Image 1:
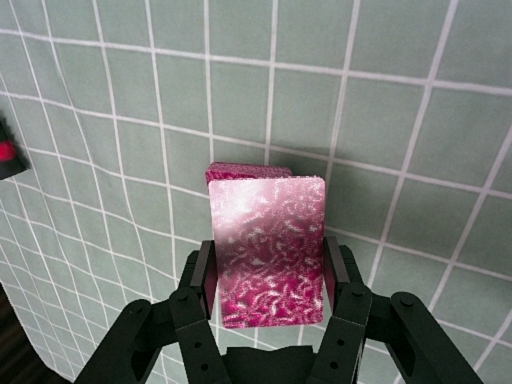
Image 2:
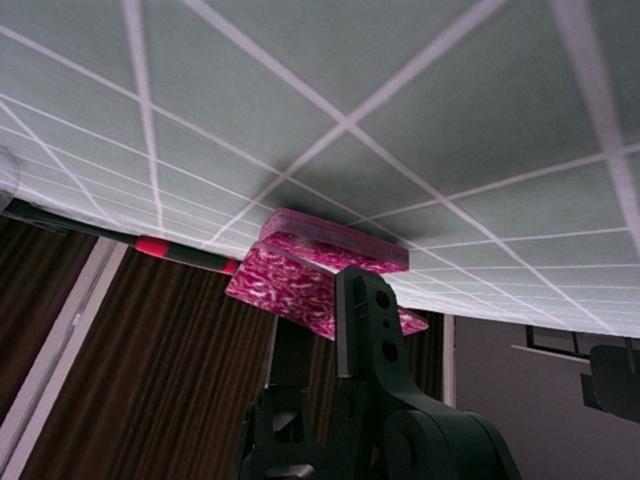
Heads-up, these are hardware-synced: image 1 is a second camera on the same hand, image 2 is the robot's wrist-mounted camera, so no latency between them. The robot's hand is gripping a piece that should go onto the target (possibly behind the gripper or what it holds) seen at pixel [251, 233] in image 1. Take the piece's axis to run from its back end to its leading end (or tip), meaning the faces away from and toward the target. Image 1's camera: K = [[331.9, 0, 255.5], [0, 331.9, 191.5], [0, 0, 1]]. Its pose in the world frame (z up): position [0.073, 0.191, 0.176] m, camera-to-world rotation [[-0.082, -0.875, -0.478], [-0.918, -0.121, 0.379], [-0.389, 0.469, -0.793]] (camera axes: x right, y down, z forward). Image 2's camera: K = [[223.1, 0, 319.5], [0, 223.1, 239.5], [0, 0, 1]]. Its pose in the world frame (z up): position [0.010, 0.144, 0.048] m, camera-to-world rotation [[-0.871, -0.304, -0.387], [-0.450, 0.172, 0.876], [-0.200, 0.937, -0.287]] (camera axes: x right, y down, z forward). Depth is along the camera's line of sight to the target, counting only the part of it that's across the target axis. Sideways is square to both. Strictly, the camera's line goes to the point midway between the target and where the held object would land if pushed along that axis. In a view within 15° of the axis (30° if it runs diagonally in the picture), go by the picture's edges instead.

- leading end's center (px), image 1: x=268, y=254
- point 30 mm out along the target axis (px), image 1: x=231, y=262
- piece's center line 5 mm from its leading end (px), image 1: x=268, y=258
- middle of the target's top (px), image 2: x=329, y=257
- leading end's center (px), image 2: x=321, y=303
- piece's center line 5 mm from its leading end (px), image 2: x=319, y=312
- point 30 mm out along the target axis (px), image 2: x=320, y=303
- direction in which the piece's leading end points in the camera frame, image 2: [0.19, -0.73, 0.65]
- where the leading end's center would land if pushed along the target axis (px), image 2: x=332, y=246
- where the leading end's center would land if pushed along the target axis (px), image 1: x=286, y=224
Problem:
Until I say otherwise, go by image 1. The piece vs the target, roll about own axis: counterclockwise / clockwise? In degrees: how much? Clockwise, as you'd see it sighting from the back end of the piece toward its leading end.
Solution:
1° counterclockwise
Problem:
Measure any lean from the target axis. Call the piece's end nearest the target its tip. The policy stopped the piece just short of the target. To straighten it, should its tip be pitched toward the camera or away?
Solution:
Its tip should be pitched toward the camera.
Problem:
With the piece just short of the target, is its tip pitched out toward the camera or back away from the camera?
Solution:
Back away from the camera
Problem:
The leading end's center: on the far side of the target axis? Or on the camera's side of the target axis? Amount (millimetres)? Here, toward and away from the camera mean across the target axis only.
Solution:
23 mm to the camera's side
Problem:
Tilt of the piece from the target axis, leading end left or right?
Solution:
left
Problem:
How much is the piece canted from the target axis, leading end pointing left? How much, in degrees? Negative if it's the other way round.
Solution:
13
